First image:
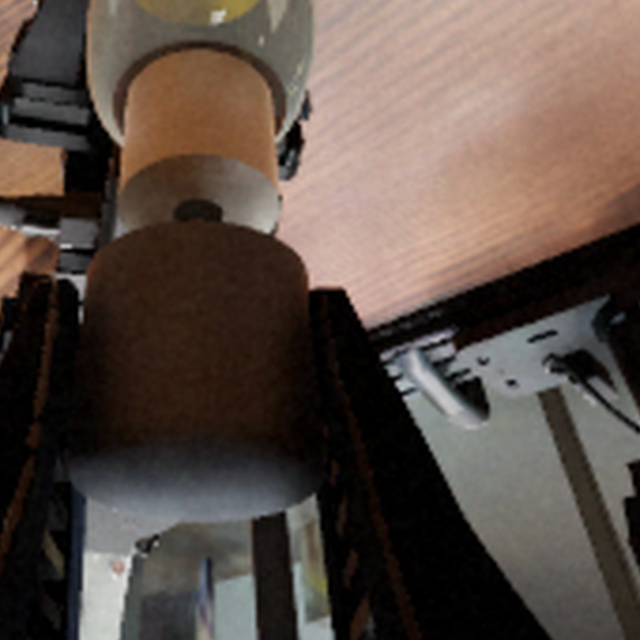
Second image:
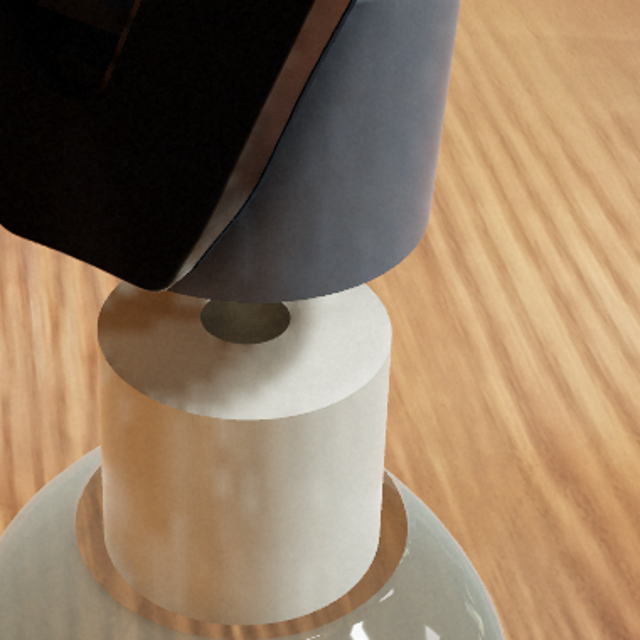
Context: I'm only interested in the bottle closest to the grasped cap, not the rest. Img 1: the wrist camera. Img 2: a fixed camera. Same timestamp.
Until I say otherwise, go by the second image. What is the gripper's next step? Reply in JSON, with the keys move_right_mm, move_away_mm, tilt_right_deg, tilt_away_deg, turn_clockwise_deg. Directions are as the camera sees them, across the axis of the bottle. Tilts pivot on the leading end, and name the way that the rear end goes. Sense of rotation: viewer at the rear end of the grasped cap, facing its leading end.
{"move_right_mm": 0.6, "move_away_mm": -0.2, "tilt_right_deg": -3, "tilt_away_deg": 1, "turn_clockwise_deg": 0}
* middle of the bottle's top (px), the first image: [198, 214]
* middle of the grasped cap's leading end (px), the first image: [197, 285]
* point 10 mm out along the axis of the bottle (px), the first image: [198, 268]
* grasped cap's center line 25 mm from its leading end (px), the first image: [196, 473]
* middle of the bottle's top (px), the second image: [245, 317]
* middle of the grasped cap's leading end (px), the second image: [239, 185]
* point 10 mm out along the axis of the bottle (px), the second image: [246, 221]
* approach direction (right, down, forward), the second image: [-0.06, 0.74, 0.67]
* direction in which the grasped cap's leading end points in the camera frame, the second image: [-0.11, 0.72, 0.68]
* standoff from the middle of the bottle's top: 1.34 cm
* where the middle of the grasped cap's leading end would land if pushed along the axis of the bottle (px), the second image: [238, 315]
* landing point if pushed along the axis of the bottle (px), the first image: [197, 212]
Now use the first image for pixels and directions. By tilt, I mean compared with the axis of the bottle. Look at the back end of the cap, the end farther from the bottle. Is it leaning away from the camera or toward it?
Away
